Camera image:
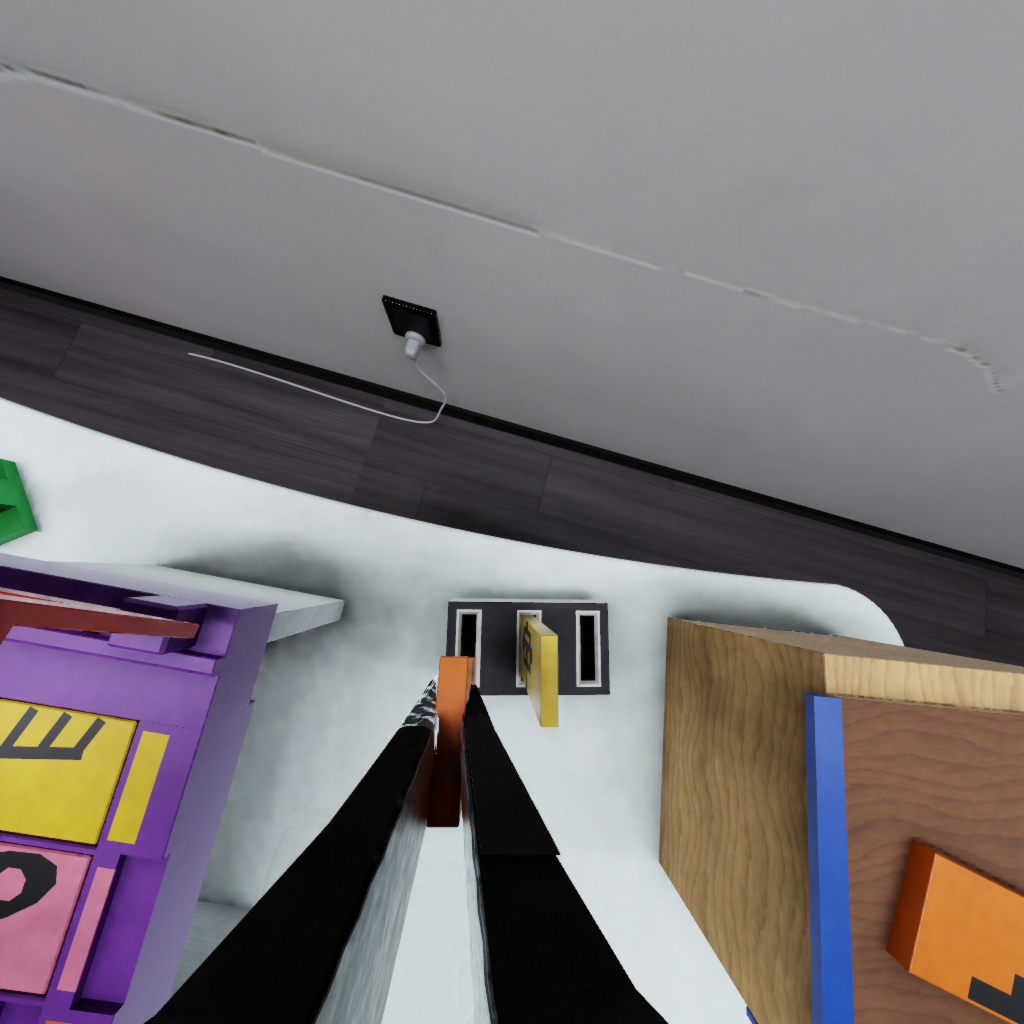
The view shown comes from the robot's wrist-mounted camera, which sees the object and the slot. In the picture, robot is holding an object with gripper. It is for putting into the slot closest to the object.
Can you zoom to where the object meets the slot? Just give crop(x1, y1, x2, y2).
crop(230, 470, 750, 990)
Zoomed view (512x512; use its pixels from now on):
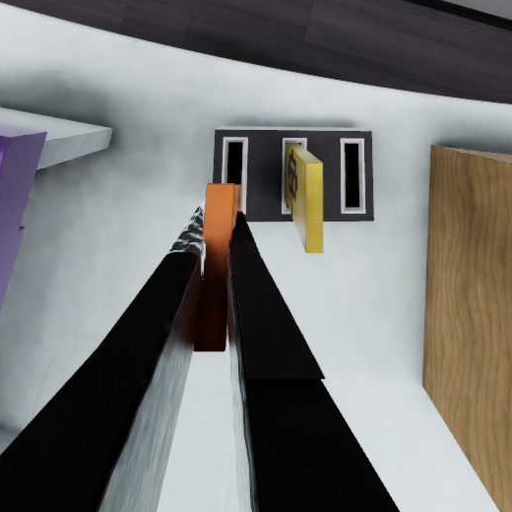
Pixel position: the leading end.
(233, 223)
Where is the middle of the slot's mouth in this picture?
(234, 175)
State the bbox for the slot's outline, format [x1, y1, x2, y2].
[223, 140, 244, 210]
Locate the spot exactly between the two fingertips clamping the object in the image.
(221, 230)
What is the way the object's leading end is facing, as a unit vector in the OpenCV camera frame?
[-0.07, 0.36, 0.93]
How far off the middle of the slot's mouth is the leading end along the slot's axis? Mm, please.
Can't tell exactly when looking along the axis: probably 29 to 53 mm. A look from the side would help.
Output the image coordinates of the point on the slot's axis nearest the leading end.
(231, 189)
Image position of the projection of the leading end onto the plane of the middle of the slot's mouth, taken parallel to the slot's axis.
(235, 202)
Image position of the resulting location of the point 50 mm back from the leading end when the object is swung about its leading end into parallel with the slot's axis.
(226, 271)
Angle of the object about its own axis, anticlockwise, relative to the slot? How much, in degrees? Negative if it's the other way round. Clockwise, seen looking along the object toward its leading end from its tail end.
-1
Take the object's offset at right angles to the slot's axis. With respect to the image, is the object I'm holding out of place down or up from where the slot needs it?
down
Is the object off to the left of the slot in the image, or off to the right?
It's off to the right.
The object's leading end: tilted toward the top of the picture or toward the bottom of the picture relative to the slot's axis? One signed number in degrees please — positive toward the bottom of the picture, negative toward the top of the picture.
+12
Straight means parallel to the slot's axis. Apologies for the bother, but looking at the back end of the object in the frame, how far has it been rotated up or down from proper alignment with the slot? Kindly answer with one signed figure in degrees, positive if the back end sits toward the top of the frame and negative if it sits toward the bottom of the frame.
+12°
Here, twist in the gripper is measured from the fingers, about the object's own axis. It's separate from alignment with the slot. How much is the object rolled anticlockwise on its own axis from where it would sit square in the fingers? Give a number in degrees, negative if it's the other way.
-1
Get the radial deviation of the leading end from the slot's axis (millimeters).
15 mm
